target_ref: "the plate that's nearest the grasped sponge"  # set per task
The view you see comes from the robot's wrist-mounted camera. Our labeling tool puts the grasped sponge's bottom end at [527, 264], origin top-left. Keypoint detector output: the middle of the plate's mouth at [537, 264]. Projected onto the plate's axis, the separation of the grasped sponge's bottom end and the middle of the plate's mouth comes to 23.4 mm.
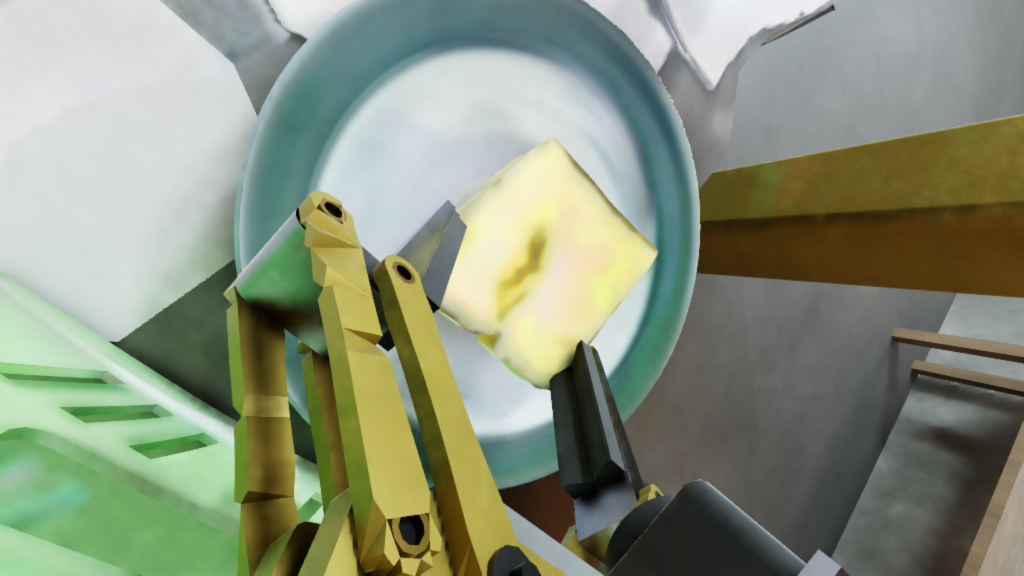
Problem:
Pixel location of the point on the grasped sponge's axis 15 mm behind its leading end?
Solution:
[541, 266]
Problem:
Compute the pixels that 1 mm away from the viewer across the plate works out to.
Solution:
1.7
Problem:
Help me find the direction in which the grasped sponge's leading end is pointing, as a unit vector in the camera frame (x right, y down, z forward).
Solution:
[-0.38, -0.10, 0.92]
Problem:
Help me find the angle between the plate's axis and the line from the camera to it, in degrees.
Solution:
28
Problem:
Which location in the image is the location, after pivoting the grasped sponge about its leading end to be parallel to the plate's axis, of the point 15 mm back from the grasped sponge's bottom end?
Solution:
[542, 265]
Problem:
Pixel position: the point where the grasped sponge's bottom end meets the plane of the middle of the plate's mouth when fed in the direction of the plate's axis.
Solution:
[506, 262]
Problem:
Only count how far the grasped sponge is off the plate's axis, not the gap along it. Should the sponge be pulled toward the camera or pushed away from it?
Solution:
pushed
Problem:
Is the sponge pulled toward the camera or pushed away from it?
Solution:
pulled
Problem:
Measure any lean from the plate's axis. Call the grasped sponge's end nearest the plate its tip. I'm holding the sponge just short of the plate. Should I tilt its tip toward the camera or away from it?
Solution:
Toward the camera.
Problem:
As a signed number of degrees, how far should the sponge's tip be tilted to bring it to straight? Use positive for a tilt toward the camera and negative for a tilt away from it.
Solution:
+2°
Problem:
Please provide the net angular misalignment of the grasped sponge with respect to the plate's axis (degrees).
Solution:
2
